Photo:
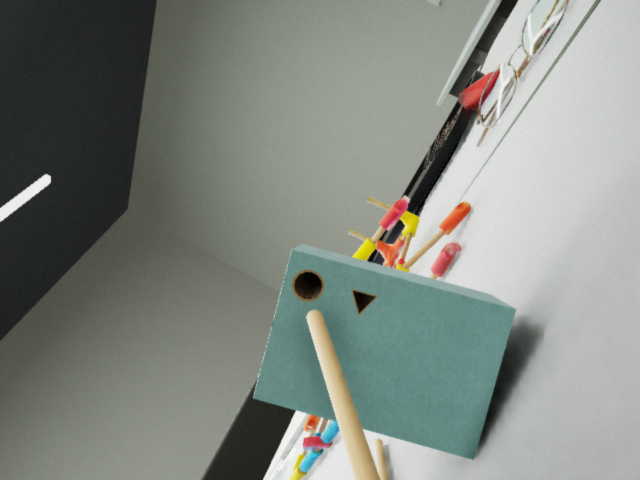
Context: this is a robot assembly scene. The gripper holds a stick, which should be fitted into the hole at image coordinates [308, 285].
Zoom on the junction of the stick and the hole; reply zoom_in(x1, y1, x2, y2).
zoom_in(240, 230, 380, 370)
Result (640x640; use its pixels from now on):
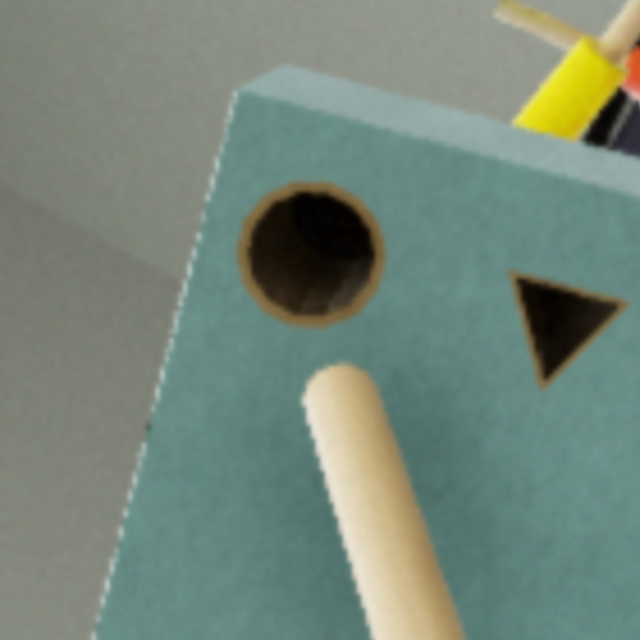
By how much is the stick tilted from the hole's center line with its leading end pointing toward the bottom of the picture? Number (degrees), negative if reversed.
-18
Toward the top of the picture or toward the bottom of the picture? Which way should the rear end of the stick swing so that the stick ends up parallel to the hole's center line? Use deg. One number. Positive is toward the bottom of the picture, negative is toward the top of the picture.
-18
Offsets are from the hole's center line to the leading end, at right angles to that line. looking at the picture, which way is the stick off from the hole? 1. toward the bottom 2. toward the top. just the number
1
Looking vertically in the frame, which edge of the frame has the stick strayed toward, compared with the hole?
The bottom edge
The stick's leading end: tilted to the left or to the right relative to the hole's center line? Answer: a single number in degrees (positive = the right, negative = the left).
-12
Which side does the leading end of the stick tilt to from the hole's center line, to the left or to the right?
left
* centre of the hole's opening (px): (311, 254)
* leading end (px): (339, 395)
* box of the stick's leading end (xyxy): [303, 362, 376, 428]
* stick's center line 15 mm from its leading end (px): (377, 512)
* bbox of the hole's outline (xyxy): [247, 192, 374, 316]
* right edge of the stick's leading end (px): (376, 391)
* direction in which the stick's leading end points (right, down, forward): [-0.16, -0.35, 0.92]
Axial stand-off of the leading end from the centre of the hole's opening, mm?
Can't tell exactly from nearly end-on: probably 1 to 22 mm. A side view would help.
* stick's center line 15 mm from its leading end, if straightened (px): (322, 435)
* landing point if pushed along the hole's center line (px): (352, 366)
